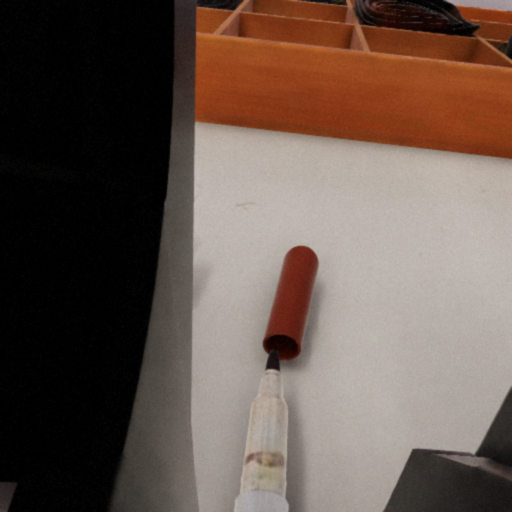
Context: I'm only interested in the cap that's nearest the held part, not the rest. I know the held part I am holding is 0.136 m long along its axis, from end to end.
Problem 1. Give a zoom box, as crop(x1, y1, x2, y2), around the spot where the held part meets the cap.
crop(130, 240, 380, 490)
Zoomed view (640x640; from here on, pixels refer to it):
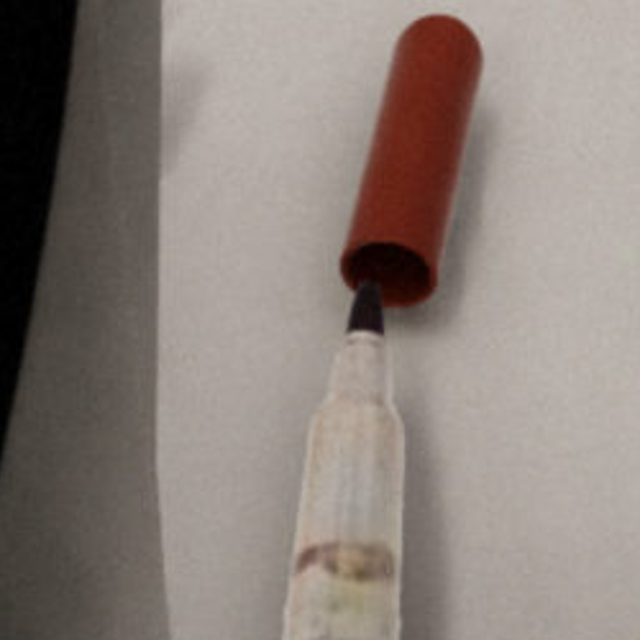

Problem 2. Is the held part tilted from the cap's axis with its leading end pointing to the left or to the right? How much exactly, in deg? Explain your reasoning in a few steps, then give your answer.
Leading end at (369, 283)
30 mm back along its center line: (344, 586)
If it were straight, that would be at (298, 567)
The difference has a component of 48.8 px to the right
At about 13.04 px/mm, that's 48.8 / 13.04 = 3.7 mm
Its tail end leans asin(3.7 / 30) = 7° that way, so its leading end points to the left
Answer: left, 7°

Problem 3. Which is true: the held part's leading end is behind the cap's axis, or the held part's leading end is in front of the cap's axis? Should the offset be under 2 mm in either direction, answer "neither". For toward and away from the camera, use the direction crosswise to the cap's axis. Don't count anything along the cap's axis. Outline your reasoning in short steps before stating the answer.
Leading end at (369, 283), cap at (387, 274)
Gap along the axis ≈ 12.4 mm
Pushed straight in, it lands at (390, 197)
Its miss has a component of 76.0 px toward the viewer
Scale that way ≈ 6.7 px/mm
Offset = 76.0 / 6.7 = 11.3 mm
Answer: in front

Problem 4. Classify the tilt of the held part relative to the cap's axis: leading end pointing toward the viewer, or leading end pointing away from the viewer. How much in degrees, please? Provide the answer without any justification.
toward, 3°
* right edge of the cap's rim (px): (429, 285)
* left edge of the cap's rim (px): (346, 264)
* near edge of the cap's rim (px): (395, 245)
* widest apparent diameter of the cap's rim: 85 px
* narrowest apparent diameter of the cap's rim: 58 px
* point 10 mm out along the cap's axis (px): (371, 345)
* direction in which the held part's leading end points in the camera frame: [0.09, -0.63, 0.77]
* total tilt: 8°
